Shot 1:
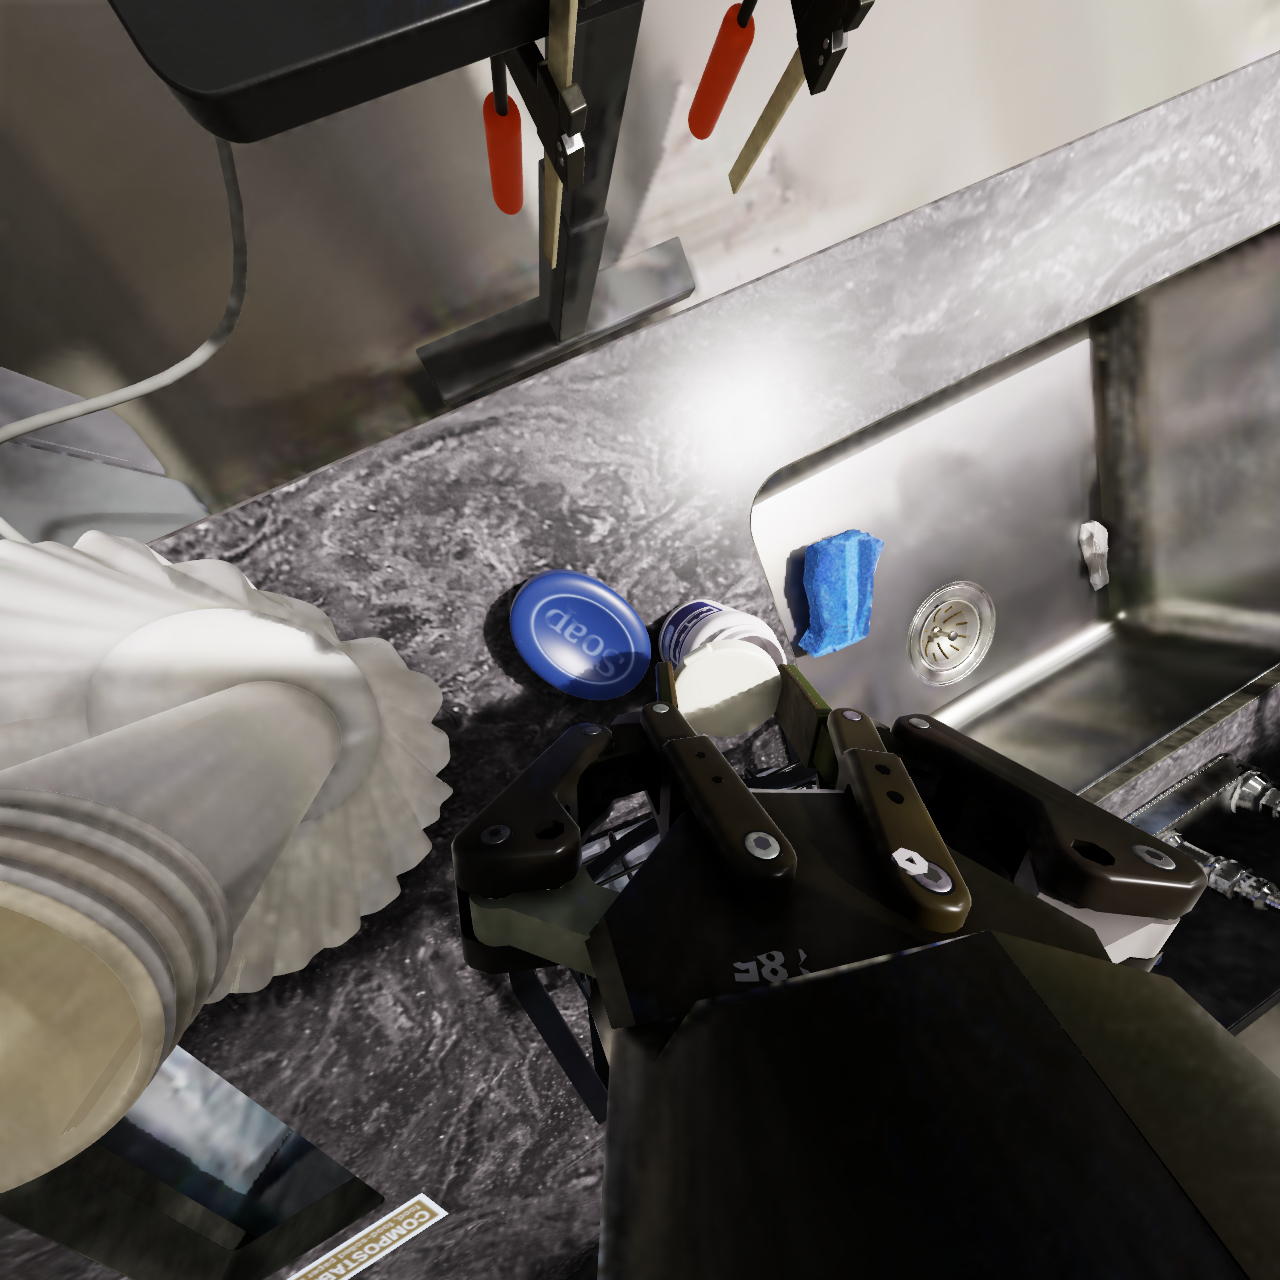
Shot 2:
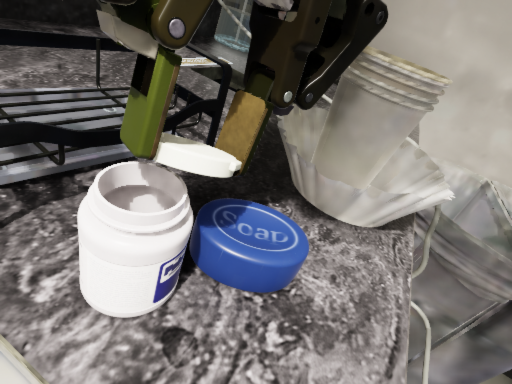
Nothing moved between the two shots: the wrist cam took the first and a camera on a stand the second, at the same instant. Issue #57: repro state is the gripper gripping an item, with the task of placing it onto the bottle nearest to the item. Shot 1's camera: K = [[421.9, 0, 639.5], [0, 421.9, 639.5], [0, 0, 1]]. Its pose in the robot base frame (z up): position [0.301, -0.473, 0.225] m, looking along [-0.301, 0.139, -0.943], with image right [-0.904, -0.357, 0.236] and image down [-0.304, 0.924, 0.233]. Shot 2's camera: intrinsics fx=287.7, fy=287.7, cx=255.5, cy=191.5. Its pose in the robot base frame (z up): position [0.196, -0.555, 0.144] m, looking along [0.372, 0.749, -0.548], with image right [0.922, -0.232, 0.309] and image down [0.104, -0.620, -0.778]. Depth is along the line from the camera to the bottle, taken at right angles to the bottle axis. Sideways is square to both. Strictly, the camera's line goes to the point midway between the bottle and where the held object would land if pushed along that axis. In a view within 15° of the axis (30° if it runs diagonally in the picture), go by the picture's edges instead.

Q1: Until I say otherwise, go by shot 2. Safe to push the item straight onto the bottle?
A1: No. Tilt the item's back end 5° left and 21° towards the camera, pivoting on its leading end. Move the item 0.0154 m left and 0.0074 m towards the camera. Then slide it straight on.
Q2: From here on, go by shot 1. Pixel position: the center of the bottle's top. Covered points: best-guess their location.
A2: (749, 673)
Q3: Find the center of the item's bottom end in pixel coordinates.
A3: (724, 684)
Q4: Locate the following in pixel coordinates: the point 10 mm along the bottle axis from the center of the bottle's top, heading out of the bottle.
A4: (760, 680)
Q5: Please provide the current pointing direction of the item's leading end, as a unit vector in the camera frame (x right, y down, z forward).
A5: [0.01, -0.51, 0.86]
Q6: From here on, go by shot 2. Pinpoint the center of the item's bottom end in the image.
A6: (185, 161)
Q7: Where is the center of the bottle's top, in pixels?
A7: (143, 185)
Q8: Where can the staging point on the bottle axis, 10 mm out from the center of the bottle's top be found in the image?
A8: (145, 166)
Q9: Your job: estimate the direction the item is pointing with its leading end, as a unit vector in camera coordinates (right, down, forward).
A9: [-0.31, 0.93, 0.20]
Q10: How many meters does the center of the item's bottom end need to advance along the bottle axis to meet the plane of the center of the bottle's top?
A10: 0.0113 m
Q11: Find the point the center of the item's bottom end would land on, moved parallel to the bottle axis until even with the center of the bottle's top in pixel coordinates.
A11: (181, 181)
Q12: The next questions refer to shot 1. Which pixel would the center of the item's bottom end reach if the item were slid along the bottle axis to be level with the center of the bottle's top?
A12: (712, 676)
